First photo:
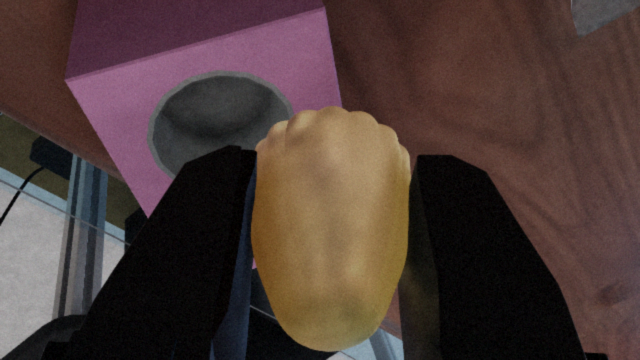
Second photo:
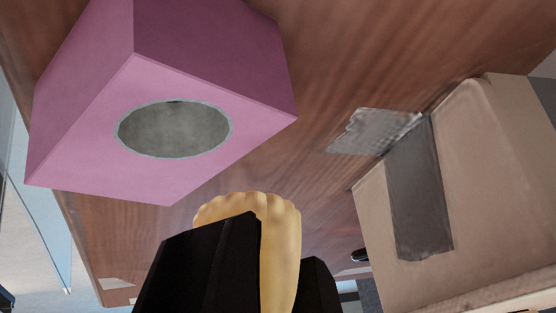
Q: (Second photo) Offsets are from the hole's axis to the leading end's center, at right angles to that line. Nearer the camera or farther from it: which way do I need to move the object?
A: Nearer the camera.
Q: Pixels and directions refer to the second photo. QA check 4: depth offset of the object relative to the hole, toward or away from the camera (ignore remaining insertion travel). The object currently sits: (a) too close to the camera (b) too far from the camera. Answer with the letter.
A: b
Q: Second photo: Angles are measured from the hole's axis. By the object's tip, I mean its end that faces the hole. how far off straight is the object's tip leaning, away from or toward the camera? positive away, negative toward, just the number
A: +14°
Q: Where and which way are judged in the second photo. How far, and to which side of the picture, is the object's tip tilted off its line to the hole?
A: 7° to the right
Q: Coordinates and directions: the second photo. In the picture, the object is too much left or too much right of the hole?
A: Too much right
